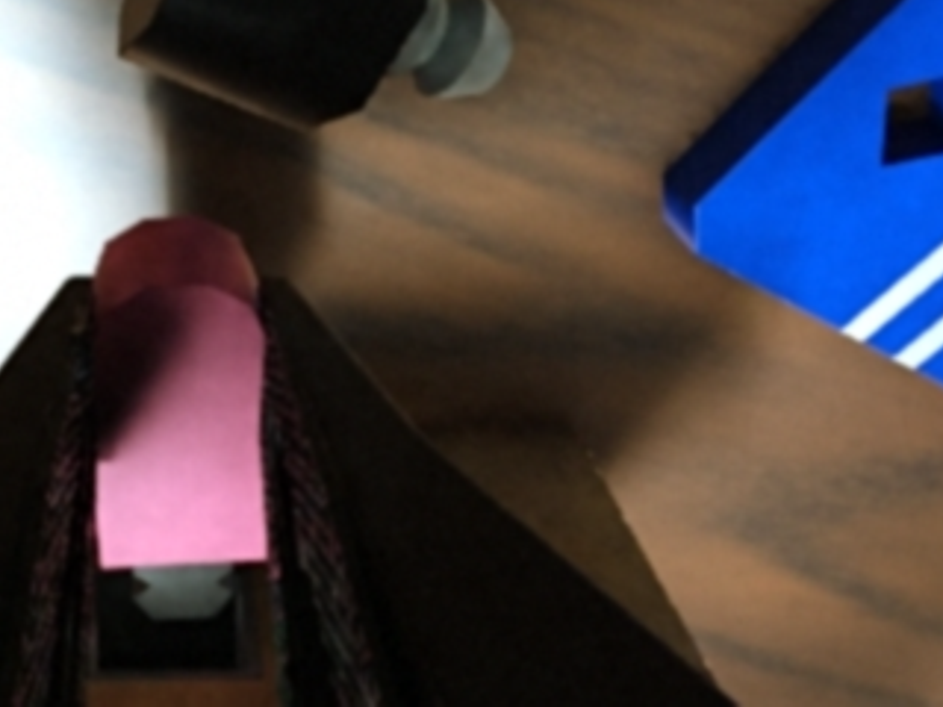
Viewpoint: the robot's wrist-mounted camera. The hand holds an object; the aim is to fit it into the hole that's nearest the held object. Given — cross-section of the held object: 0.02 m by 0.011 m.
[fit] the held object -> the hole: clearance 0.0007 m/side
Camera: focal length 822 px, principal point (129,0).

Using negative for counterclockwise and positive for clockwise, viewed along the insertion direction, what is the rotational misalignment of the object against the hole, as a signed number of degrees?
-2°
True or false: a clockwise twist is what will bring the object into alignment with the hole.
True
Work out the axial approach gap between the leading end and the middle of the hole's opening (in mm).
7.6
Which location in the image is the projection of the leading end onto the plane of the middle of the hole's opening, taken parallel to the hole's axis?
(183,635)
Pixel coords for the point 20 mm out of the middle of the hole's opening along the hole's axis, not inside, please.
(164,523)
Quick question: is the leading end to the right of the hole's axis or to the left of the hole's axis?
right
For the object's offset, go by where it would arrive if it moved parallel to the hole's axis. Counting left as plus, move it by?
2.3 mm
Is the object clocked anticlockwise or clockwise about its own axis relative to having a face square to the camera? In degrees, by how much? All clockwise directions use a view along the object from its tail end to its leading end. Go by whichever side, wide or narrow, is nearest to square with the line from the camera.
3 deg anticlockwise
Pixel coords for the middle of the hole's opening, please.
(166,619)
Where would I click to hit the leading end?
(182,599)
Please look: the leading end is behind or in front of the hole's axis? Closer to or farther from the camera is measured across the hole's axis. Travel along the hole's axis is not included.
in front
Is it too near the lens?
Yes
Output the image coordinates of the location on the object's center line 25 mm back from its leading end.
(179,470)
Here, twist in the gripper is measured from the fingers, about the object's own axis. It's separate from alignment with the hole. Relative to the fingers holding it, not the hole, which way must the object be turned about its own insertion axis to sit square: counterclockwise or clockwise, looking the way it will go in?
Clockwise
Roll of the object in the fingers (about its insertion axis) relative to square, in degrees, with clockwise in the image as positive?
-3°
